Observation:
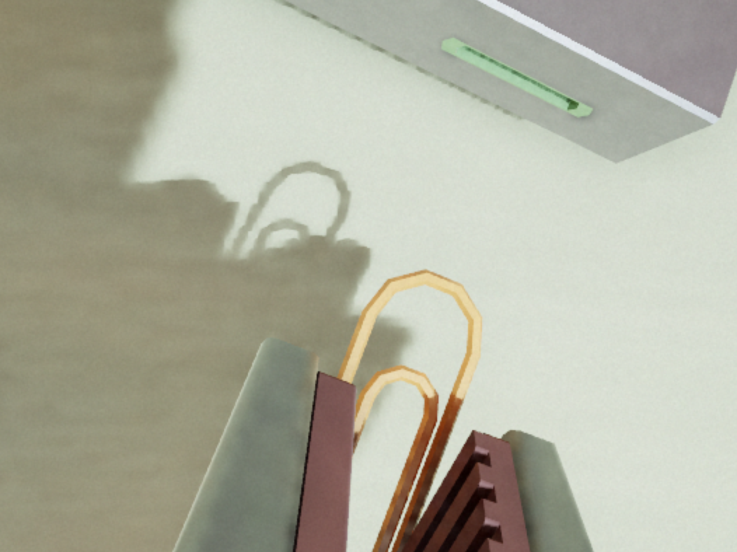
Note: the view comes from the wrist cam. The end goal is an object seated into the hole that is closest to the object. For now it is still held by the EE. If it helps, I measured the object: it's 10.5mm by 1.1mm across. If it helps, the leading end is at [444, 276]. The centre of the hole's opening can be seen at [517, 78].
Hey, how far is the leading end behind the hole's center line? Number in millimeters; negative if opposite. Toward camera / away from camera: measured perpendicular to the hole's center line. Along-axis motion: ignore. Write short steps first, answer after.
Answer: Leading end at [444, 276], hole at [517, 78]
Gap along the axis ≈ 18.3 mm
Pushed straight in, it lands at [517, 69]
Its miss has a component of 8.5 px toward the viewer
Scale that way ≈ 5.2 px/mm
Offset = 8.5 / 5.2 = 1.6 mm
So: -1.6

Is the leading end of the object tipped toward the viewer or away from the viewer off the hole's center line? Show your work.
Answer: Leading end at [444, 276]
20 mm back along its center line: [356, 508]
If it were straight, that would be at [359, 512]
The difference has a component of 1.2 px away from the viewer
At about 0.77 px/mm, that's 1.2 / 0.77 = 1.6 mm
Its rear end leans asin(1.6 / 20) = 5° that way, so its leading end points toward the viewer
So: Toward

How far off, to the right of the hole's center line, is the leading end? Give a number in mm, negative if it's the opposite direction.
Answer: -0.3

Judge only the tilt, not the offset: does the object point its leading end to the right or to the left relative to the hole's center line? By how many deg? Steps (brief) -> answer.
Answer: Leading end at [444, 276]
20 mm back along its center line: [356, 508]
If it were straight, that would be at [359, 512]
The difference has a component of 4.7 px to the left
At about 12.57 px/mm, that's 4.7 / 12.57 = 0.4 mm
Its rear end leans asin(0.4 / 20) = 1° that way, so its leading end points to the right
So: 1 degree right

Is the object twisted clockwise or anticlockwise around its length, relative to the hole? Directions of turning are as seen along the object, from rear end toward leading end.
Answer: Anticlockwise

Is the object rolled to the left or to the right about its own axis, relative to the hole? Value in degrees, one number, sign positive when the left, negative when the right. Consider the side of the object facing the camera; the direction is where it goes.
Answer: 4

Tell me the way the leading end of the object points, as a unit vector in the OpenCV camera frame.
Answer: [0.35, -0.94, 0.01]

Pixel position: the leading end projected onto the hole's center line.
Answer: [445, 281]

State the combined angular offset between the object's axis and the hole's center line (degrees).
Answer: 5
